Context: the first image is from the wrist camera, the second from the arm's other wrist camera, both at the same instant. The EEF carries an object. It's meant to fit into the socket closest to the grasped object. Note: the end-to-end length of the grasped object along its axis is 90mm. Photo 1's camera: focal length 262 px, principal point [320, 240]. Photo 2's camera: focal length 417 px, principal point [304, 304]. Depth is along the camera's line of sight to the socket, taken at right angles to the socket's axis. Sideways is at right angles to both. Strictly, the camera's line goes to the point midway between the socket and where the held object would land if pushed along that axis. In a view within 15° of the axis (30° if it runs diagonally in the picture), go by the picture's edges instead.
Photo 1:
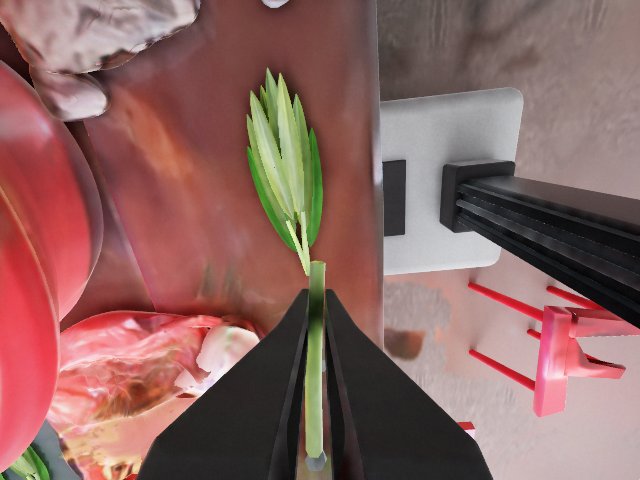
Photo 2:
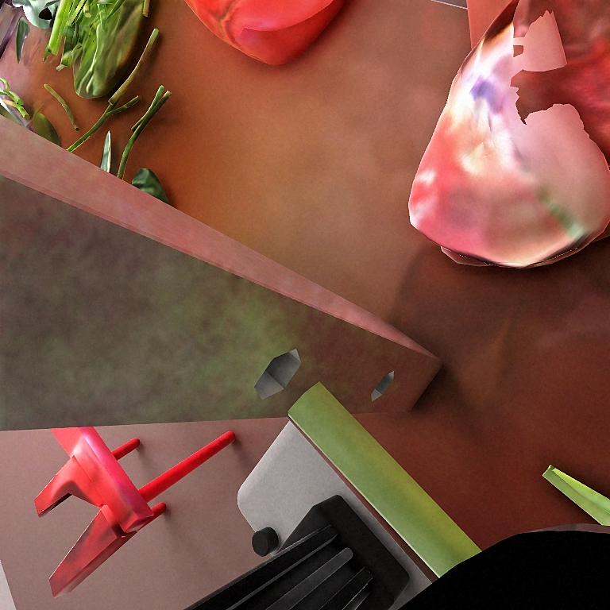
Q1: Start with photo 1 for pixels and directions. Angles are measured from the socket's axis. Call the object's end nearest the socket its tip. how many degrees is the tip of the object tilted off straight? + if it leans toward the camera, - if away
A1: +9°

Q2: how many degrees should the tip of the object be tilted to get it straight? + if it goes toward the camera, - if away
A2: -9°

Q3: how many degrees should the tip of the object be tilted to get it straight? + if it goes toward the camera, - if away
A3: -9°

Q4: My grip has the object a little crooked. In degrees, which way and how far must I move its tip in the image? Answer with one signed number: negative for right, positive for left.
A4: -13°
